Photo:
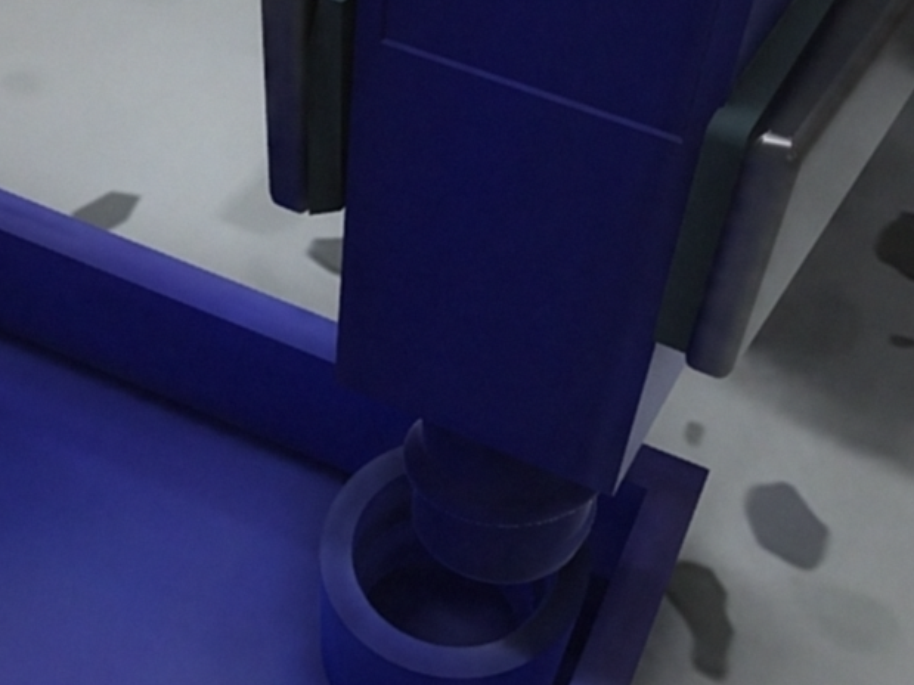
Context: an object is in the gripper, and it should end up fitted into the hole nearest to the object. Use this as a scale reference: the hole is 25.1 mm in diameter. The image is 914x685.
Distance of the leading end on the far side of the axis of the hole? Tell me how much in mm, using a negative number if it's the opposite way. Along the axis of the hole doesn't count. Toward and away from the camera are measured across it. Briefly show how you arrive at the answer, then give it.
Leading end at [497, 520], hole at [456, 551]
Gap along the axis ≈ 4.2 mm
Pushed straight in, it lands at [493, 538]
Its miss has a component of 20.0 px away from the camera
Scale that way ≈ 7.23 px/mm
Offset = 20.0 / 7.23 = 2.8 mm
Final answer: 2.8

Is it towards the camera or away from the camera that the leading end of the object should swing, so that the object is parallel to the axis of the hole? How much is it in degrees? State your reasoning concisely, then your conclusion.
Leading end at [497, 520]
50 mm back along its center line: [569, 150]
If it were straight, that would be at [562, 227]
The difference has a component of 86.8 px away from the camera
At about 7.97 px/mm, that's 86.8 / 7.97 = 10.9 mm
Its top leans asin(10.9 / 50) = 13° that way, so its leading end points towards the camera
Final answer: Away, 13°

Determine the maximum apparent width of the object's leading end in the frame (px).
173 px

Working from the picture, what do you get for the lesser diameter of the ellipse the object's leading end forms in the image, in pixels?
126 px

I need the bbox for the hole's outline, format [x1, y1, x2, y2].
[351, 463, 559, 647]
